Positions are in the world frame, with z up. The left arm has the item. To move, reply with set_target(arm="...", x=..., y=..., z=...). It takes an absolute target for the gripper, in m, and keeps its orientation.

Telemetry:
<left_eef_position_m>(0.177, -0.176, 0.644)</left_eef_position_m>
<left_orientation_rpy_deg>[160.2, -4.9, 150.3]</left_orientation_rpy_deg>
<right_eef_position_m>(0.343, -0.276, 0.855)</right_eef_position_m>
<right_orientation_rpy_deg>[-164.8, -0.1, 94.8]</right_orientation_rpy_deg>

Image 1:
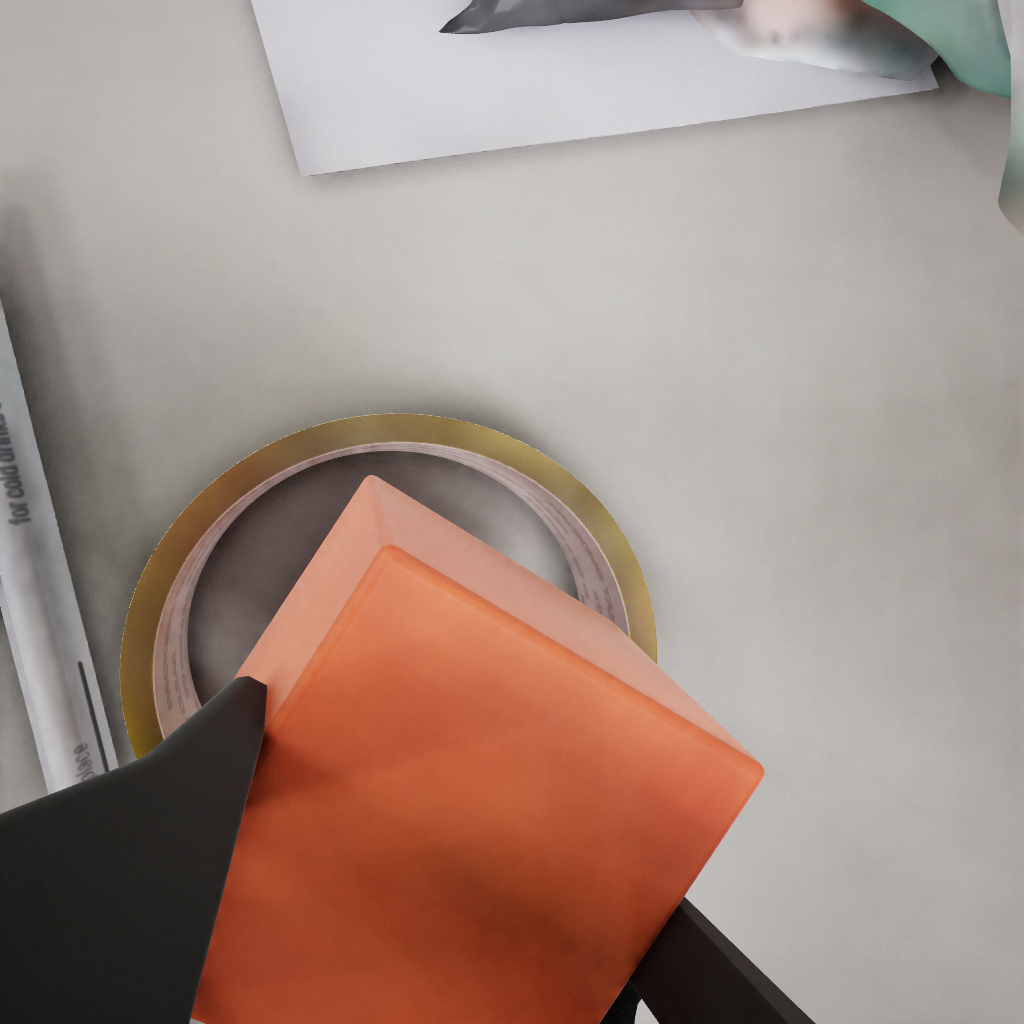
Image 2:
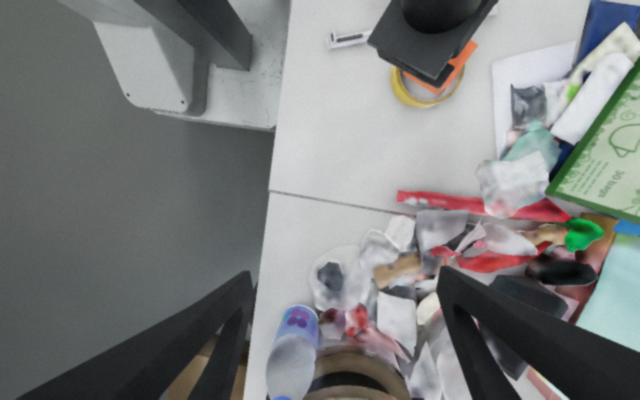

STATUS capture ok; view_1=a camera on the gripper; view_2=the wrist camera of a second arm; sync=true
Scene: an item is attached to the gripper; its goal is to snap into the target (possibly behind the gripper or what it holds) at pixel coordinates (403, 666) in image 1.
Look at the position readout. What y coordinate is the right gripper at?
-0.276 m
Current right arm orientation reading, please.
[-164.8, -0.1, 94.8]
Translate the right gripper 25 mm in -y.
set_target(arm="right", x=0.343, y=-0.301, z=0.855)
